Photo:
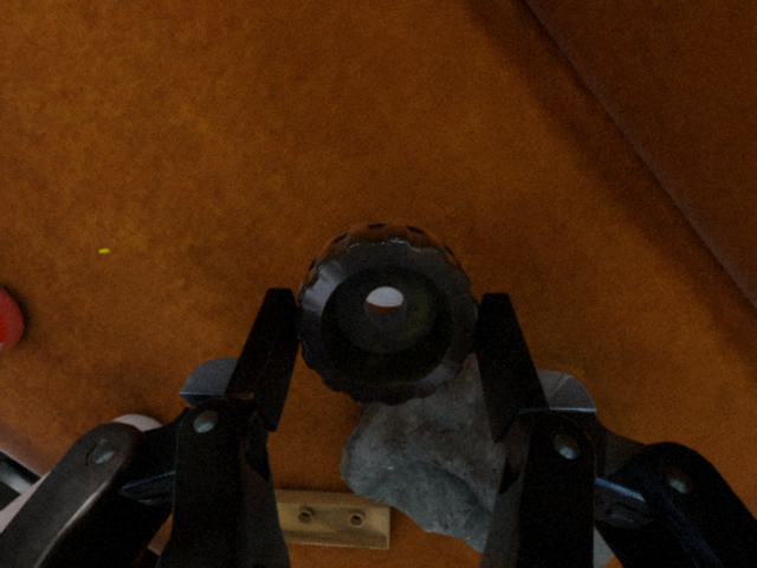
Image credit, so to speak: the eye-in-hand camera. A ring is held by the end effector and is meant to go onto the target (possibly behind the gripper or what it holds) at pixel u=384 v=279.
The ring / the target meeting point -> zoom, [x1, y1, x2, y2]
[290, 190, 510, 410]
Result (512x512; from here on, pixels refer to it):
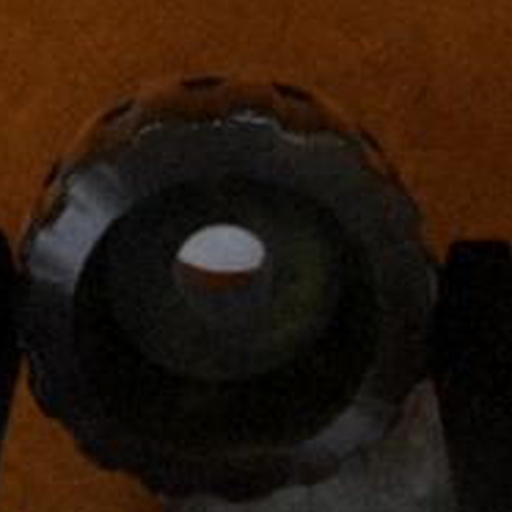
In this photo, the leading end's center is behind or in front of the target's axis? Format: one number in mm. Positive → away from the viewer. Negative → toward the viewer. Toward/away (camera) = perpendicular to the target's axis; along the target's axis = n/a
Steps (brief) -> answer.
Leading end at (220, 245), target at (220, 208)
Gap along the axis ≈ 8.7 mm
Pushed straight on, it lands at (224, 228)
Its miss has a component of 19.2 px away from the viewer
Scale that way ≈ 5.17 px/mm
Offset = 19.2 / 5.17 = 3.7 mm
=> +3.7
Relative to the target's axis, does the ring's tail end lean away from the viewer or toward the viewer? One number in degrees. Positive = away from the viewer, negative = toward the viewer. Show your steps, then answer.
Leading end at (220, 245)
30 mm back along its center line: (227, 321)
If it were straight, that would be at (203, 324)
The difference has a component of 7.6 px toward the viewer
At about 6.76 px/mm, that's 7.6 / 6.76 = 1.1 mm
Its tail end leans asin(1.1 / 30) = 2° that way, so its leading end points away from the viewer
=> -2
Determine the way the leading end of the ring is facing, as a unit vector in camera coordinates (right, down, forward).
[-0.01, -0.30, 0.95]
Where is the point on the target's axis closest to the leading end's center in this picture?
(216, 223)
